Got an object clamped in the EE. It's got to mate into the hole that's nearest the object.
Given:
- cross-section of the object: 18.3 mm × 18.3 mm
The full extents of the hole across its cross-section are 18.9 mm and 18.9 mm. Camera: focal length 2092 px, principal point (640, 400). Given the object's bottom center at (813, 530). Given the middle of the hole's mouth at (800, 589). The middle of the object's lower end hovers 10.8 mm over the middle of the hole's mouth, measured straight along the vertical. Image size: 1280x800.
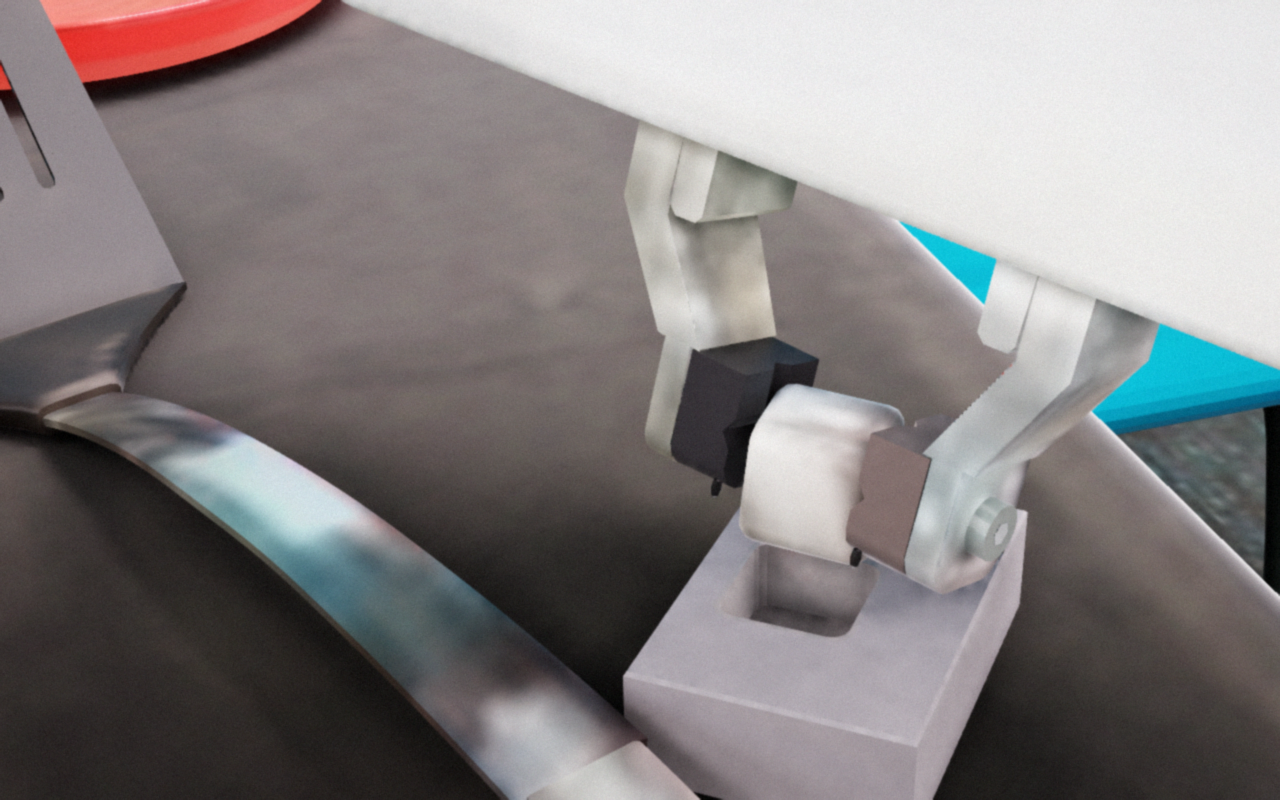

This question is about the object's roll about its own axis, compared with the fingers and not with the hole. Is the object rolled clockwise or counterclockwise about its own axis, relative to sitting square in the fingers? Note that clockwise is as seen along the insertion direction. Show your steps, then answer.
Across its bottom, its midline runs from (751, 515) to (875, 546)
Square in the fingers, that would run from (762, 505) to (865, 556)
So it's rolled about 22° counterclockwise
Answer: Counterclockwise
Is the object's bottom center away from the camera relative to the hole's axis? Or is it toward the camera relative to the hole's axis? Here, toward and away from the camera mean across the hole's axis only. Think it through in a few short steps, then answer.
Bottom at (813, 530), hole at (800, 589)
Gap along the axis ≈ 10.8 mm
Pushed straight in, it lands at (811, 595)
Its miss has a component of 5.8 px toward the camera
Scale that way ≈ 4.09 px/mm
Offset = 5.8 / 4.09 = 1.4 mm
Answer: Toward
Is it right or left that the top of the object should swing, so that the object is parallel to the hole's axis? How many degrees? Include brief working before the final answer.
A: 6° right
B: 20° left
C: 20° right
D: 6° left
Bottom at (813, 530)
10 mm back along its center line: (822, 467)
If it were straight, that would be at (814, 468)
The difference has a component of 8.0 px right
At about 7.41 px/mm, that's 8.0 / 7.41 = 1.1 mm
Its top leans asin(1.1 / 10) = 6° that way, so its bottom points left
Answer: D
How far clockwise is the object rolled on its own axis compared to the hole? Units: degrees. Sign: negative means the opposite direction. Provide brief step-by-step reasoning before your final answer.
Across its bottom, its midline runs from (751, 515) to (875, 546)
Matched to the hole, that would run from (753, 513) to (874, 548)
So it's rolled about 4° counterclockwise
Answer: -4
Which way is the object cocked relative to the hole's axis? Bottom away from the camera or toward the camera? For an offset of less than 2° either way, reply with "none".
Toward
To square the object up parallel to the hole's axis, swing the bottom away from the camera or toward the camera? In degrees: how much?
Away, 3°
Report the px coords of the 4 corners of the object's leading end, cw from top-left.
(767, 488), (888, 518), (861, 575), (734, 543)
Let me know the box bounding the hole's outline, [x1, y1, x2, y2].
[713, 540, 884, 640]
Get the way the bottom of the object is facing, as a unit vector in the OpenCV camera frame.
[-0.09, 0.88, 0.46]
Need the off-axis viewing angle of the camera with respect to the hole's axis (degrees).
55°
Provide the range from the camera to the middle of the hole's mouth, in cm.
29.7 cm
